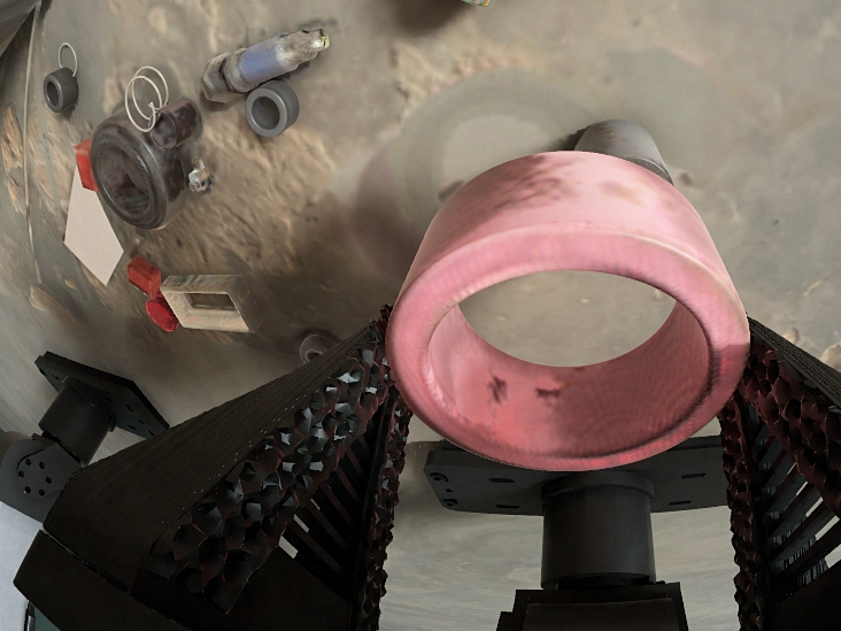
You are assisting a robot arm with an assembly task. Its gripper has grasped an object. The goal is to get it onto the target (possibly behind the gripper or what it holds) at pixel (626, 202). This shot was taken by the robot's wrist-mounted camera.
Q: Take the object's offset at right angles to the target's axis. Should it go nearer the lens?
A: Yes
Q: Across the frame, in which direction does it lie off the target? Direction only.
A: left
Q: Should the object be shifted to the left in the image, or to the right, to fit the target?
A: It should be shifted to the right.
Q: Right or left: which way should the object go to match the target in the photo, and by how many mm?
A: Right, 18 mm
